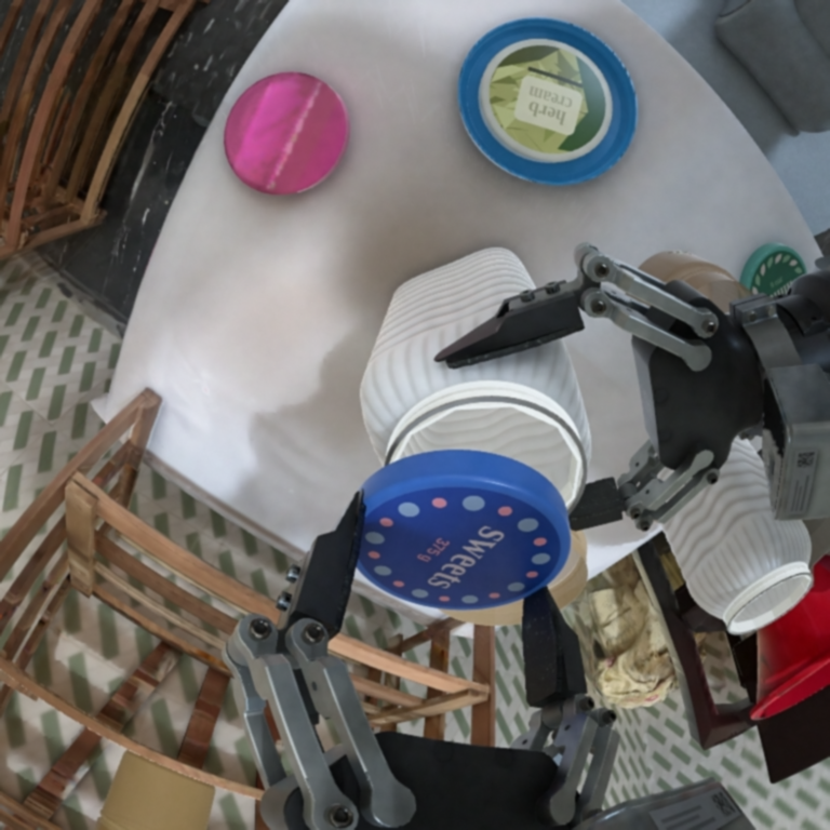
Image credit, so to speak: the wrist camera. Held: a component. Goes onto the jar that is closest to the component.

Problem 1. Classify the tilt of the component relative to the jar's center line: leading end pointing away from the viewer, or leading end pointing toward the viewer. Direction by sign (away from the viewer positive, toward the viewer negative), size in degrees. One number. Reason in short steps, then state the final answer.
Leading end at [458, 533]
10 mm back along its center line: [457, 552]
If it were straight, that would be at [458, 552]
The difference has a component of 0.6 px away from the viewer
At about 1.58 px/mm, that's 0.6 / 1.58 = 0.4 mm
Its rear end leans asin(0.4 / 10) = 2° that way, so its leading end points toward the viewer
Answer: -2

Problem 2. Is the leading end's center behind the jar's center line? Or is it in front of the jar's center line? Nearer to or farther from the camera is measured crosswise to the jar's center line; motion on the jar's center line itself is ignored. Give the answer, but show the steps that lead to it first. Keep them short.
Leading end at [458, 533], jar at [485, 487]
Gap along the axis ≈ 15.6 mm
Pushed straight on, it lands at [458, 505]
Its miss has a component of 17.7 px away from the viewer
Scale that way ≈ 1.7 px/mm
Offset = 17.7 / 1.7 = 10.4 mm
Answer: Behind

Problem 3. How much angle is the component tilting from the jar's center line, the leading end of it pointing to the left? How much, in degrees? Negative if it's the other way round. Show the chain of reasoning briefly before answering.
Leading end at [458, 533]
10 mm back along its center line: [457, 552]
If it were straight, that would be at [458, 552]
The difference has a component of 0.8 px to the left
At about 2.6 px/mm, that's 0.8 / 2.6 = 0.3 mm
Its rear end leans asin(0.3 / 10) = 2° that way, so its leading end points to the right
Answer: -2

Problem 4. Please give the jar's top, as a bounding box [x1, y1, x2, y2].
[382, 397, 587, 551]

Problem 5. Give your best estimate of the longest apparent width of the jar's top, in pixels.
205

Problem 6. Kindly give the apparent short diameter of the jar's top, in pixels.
153

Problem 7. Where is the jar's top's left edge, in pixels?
[382, 489]

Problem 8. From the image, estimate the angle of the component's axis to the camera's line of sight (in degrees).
51

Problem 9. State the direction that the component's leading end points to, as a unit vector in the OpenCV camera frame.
[0.11, -0.58, 0.81]
